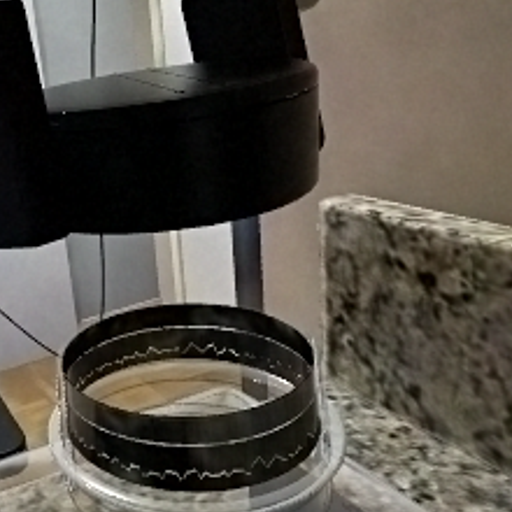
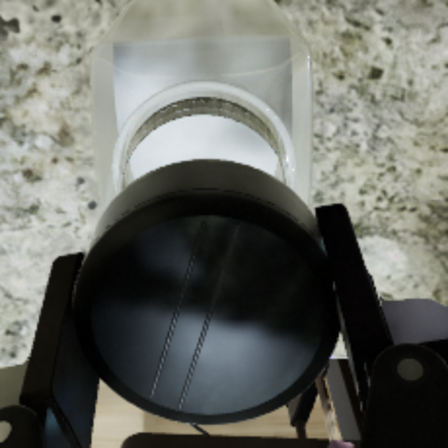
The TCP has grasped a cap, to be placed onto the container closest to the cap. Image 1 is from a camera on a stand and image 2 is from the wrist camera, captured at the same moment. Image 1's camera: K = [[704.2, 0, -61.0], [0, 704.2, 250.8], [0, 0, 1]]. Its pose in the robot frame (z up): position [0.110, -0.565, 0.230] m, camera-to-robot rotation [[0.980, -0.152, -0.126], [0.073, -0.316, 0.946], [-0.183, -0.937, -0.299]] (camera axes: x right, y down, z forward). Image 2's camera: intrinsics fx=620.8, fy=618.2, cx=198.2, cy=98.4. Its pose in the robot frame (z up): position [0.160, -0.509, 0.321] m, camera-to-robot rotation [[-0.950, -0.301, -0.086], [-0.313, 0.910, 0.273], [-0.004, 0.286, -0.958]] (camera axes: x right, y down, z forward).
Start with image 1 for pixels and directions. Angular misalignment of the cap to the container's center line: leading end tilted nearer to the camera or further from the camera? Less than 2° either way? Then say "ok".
ok
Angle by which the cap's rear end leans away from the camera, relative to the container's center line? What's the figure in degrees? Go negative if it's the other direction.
+1
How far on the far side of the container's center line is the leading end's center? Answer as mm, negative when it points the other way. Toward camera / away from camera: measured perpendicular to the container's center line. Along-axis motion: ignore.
+3
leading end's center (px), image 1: (152, 188)
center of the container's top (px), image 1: (180, 351)
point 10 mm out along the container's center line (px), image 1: (176, 305)
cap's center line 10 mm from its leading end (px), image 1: (147, 135)
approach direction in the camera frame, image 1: [0.18, 0.94, 0.30]
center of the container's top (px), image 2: (203, 192)
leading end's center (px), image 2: (207, 267)
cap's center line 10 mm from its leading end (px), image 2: (207, 292)
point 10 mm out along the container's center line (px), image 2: (204, 209)
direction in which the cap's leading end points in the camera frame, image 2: [0.02, -0.29, 0.96]
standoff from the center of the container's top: 33 mm
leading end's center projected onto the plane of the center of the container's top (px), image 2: (206, 203)
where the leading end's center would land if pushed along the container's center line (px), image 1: (167, 346)
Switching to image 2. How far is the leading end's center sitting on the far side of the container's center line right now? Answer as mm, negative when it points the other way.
+3
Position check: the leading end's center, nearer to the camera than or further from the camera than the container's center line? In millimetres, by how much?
3 mm further
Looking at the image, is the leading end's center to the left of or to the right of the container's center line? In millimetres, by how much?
1 mm right
